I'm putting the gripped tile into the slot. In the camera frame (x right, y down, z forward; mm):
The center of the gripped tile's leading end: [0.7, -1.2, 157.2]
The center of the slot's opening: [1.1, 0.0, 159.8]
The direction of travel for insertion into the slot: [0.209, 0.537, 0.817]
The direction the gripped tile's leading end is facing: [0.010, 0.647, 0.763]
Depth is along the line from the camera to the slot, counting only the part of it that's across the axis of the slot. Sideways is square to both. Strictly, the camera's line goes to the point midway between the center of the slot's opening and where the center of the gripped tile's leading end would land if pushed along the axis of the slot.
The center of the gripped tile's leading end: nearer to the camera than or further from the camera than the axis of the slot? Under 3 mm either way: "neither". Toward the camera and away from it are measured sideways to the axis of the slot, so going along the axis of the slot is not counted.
neither
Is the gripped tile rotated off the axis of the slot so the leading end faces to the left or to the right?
Left
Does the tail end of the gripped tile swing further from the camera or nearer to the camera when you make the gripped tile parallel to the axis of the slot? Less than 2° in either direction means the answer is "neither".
Nearer
